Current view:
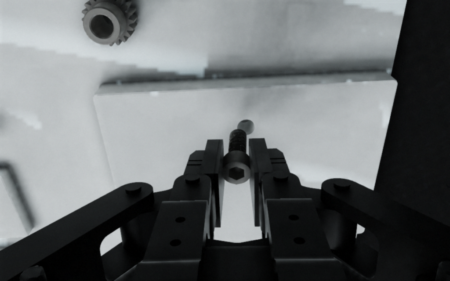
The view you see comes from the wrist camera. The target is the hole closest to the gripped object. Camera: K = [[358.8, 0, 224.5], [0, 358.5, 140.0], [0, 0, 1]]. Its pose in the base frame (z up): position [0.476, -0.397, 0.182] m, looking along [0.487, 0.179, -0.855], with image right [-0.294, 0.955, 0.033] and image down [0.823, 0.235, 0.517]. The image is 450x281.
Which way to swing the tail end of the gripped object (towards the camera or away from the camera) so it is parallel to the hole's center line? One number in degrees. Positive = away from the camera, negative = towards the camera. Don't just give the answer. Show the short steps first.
Leading end at (238, 135)
20 mm back along its center line: (236, 161)
If it were straight, that would be at (241, 158)
The difference has a component of 2.5 px away from the camera
At about 1.87 px/mm, that's 2.5 / 1.87 = 1.3 mm
Its tail end leans asin(1.3 / 20) = 4° that way, so its leading end points towards the camera
Final answer: -4
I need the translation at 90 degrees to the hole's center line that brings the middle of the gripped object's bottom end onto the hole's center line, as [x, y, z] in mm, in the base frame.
[0.7, 5.4, 0.0]
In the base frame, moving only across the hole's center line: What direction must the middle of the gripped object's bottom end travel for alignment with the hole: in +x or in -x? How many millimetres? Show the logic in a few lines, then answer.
Move right ≈ 4.6 mm, along [-0.44, 0.90, 0.00]
Move away from the camera ≈ 3.0 mm, along [0.90, 0.44, 0.00]
x: 4.6 × -0.44 + 3.0 × 0.9 = 0.7 mm
Final answer: +x, 0.7 mm
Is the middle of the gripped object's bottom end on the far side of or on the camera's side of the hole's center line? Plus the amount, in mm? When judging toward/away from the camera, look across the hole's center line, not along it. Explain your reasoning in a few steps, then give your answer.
Leading end at (238, 135), hole at (246, 127)
Gap along the axis ≈ 11.8 mm
Pushed straight in, it lands at (236, 123)
Its miss has a component of 5.0 px towards the camera
Scale that way ≈ 1.69 px/mm
Offset = 5.0 / 1.69 = 3.0 mm
Final answer: camera's side, 3.0 mm
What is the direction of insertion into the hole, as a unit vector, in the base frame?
[0.00, 0.00, -1.00]
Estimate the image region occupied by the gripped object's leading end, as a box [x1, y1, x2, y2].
[229, 128, 246, 142]
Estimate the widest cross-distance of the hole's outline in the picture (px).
17 px
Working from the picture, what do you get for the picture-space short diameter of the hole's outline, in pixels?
15 px
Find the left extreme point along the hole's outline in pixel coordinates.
(237, 128)
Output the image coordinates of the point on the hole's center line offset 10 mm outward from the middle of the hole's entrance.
(247, 137)
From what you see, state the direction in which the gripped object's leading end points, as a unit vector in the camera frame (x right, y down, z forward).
[0.06, -0.59, 0.81]
